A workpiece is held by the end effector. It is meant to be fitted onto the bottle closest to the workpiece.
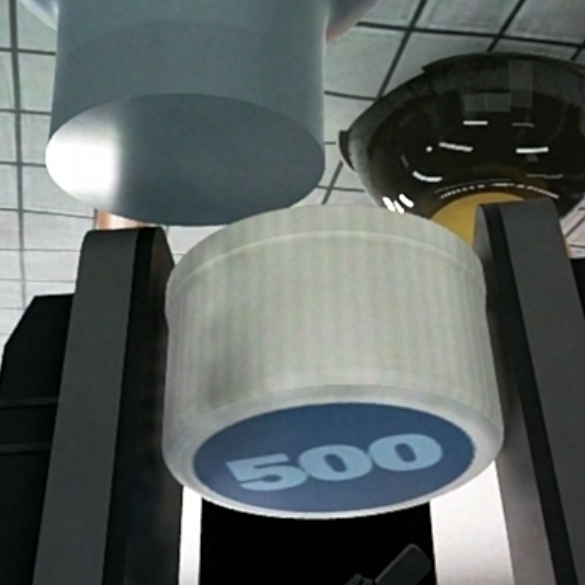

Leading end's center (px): [326, 294]
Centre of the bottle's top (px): [187, 167]
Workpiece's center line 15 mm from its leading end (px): [333, 440]
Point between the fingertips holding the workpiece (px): [326, 318]
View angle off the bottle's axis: 61°
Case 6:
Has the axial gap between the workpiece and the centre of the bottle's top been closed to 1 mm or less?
No
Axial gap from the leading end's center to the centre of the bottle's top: 7.5 mm
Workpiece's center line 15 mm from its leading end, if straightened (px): [332, 448]
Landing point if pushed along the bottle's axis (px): [324, 225]
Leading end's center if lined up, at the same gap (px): [184, 242]
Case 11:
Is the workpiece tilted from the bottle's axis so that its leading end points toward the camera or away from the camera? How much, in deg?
Away, 9°
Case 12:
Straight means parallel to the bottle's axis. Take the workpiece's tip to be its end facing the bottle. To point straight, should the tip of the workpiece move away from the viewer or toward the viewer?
toward
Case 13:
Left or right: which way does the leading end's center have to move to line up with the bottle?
Left
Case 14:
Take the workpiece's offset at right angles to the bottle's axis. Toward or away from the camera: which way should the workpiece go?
Toward the camera
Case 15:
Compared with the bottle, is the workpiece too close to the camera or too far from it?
Too far
